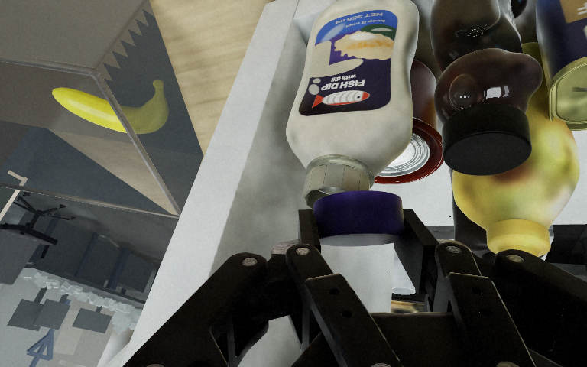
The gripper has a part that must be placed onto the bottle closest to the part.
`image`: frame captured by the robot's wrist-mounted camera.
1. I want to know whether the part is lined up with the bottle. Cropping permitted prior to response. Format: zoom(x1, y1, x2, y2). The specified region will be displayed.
zoom(290, 50, 500, 260)
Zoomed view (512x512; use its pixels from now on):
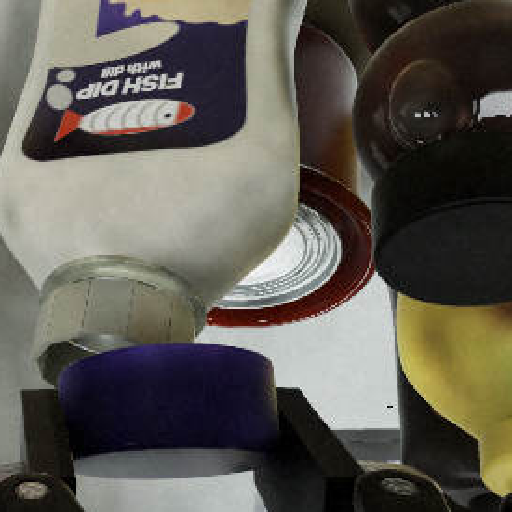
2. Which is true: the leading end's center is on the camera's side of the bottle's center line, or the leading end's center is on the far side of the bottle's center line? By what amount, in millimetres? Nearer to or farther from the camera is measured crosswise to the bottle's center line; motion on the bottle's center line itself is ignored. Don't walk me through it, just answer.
Camera's side, 26.7 mm
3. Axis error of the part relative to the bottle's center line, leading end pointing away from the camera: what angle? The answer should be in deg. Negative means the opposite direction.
-13
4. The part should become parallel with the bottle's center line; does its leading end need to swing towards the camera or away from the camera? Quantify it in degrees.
Away, 13°
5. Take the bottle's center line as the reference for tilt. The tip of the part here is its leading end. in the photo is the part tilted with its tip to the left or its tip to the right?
left
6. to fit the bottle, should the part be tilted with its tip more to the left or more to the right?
right
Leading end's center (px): (161, 372)
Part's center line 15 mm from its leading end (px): (167, 451)
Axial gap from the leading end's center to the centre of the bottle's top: 11.5 mm
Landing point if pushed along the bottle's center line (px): (167, 320)
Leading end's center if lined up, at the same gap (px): (102, 421)
